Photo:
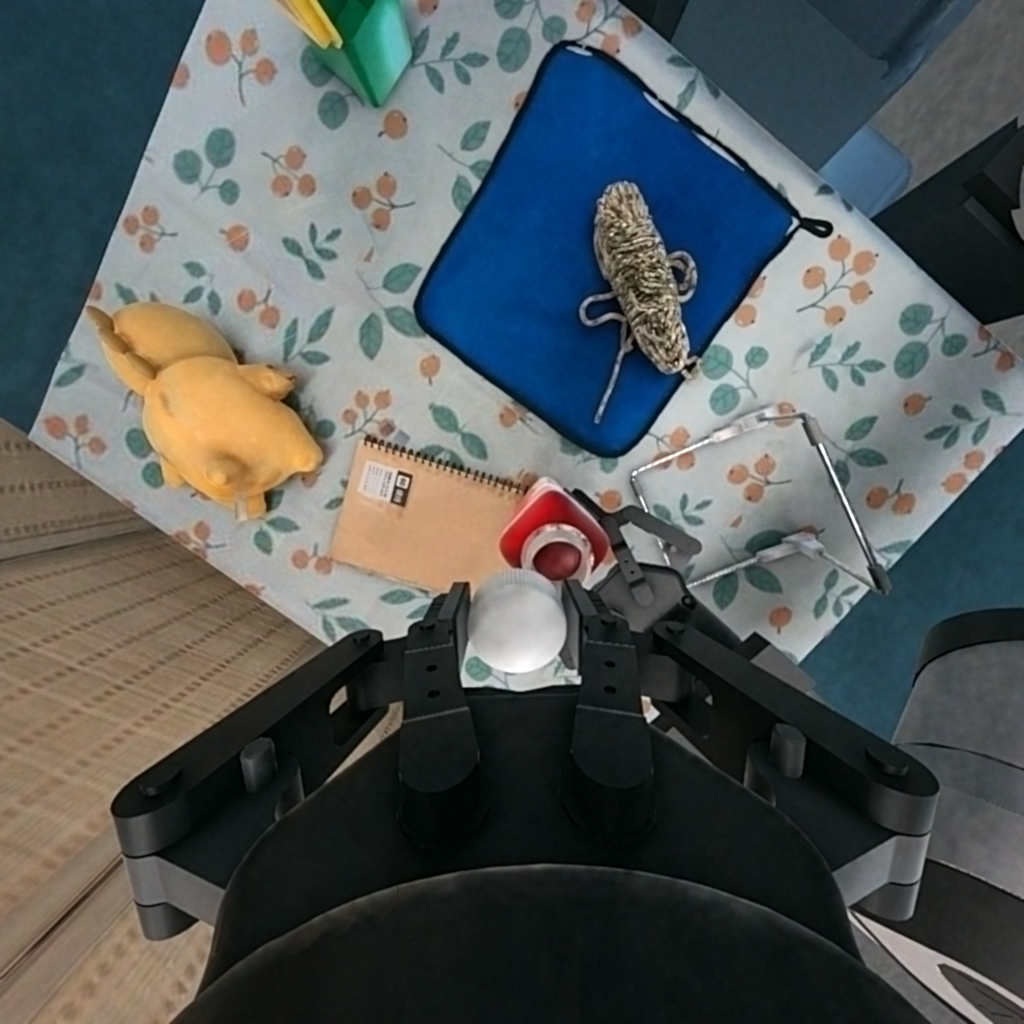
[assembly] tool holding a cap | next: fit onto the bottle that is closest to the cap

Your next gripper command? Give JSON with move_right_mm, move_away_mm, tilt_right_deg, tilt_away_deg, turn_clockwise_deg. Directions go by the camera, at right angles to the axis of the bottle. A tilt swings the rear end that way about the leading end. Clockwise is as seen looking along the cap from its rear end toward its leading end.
{"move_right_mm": 21.5, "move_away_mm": -8.8, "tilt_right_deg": -3, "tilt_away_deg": -5, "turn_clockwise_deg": 0}

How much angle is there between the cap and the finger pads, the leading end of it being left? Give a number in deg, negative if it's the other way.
0
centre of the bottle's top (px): (559, 568)
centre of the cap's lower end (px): (516, 610)
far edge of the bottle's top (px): (560, 599)
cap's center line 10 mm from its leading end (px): (516, 622)
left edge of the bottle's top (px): (526, 570)
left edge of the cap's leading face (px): (470, 613)
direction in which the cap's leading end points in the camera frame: [0.00, -0.25, 0.97]
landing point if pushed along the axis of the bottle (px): (518, 586)
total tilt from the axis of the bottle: 6°
